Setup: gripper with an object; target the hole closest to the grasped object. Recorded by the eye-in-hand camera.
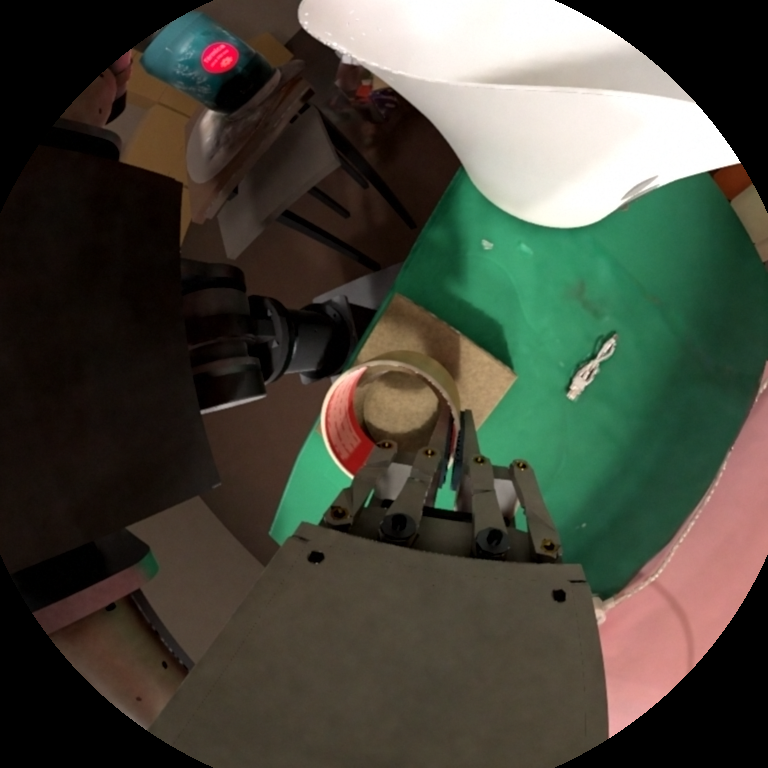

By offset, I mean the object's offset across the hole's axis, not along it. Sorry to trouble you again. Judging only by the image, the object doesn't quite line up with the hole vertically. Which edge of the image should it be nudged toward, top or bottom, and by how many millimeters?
Bottom, 18 mm
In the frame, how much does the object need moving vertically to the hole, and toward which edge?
18 mm, toward the bottom edge
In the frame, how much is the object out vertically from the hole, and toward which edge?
18 mm, toward the top edge
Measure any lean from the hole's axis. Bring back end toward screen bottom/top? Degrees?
Toward screen top, 6°
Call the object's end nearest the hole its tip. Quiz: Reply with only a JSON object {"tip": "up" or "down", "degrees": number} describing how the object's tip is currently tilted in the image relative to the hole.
{"tip": "up", "degrees": 6}
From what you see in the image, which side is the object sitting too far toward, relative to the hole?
The right
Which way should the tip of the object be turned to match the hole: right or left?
Right
